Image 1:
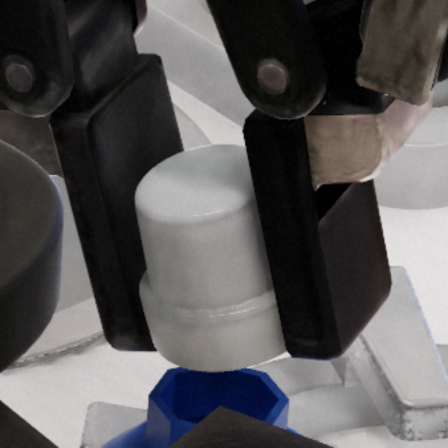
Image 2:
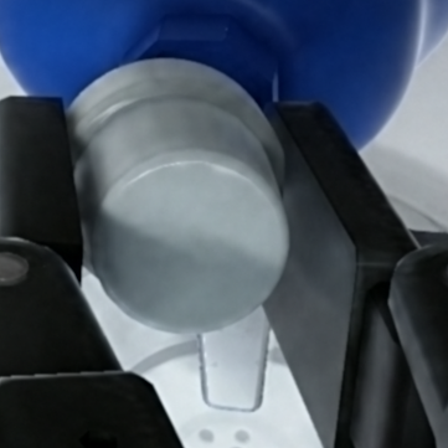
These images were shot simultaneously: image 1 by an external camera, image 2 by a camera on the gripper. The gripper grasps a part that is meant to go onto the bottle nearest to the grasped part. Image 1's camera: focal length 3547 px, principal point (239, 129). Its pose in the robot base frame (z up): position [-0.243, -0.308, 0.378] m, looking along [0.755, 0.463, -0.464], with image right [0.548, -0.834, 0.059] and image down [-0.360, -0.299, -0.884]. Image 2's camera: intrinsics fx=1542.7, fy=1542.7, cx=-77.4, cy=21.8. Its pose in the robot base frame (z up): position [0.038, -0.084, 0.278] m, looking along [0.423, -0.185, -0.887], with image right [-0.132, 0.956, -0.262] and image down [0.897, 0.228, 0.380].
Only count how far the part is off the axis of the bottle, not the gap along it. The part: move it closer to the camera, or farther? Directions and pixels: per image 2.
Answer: Closer

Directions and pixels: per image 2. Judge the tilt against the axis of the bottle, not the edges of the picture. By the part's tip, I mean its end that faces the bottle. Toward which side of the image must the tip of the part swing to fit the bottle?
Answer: Right

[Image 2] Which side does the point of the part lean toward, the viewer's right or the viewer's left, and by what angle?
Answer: The viewer's left, 11°

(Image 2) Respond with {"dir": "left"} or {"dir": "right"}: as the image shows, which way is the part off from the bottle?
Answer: {"dir": "left"}

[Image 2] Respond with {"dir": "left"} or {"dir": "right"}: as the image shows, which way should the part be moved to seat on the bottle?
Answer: {"dir": "right"}

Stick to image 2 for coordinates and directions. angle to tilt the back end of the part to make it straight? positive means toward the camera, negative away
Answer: -12°

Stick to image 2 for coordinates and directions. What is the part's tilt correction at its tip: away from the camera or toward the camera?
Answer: The tip needs 12° toward the camera.
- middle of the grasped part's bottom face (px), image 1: (239, 320)
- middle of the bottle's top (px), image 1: (218, 396)
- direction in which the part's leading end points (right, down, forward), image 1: [0.22, 0.84, 0.50]
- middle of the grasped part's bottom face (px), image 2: (161, 165)
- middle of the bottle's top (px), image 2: (193, 112)
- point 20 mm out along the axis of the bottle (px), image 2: (173, 193)
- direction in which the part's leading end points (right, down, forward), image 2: [0.04, -0.24, 0.97]
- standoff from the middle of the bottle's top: 13 mm
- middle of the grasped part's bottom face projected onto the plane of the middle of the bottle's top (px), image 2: (174, 115)
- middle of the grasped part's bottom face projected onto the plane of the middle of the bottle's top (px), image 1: (234, 398)

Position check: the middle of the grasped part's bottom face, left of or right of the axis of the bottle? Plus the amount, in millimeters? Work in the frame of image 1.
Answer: right, 2 mm

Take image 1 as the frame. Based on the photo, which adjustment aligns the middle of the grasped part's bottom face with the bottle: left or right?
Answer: left
